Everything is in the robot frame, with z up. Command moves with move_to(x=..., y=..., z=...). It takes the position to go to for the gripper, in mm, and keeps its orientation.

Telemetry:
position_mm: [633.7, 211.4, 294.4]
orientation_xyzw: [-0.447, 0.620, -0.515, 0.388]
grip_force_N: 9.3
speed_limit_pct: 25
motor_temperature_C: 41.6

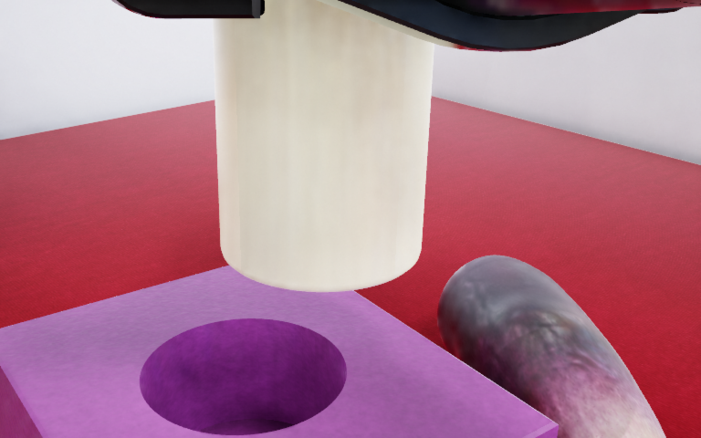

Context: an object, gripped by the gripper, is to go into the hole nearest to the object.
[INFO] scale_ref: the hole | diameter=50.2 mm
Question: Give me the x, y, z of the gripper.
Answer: [633.7, 211.4, 294.4]
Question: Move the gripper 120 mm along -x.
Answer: move_to(x=513.7, y=211.4, z=294.4)
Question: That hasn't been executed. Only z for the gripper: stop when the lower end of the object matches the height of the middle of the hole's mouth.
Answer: move_to(x=633.7, y=211.4, z=267.2)
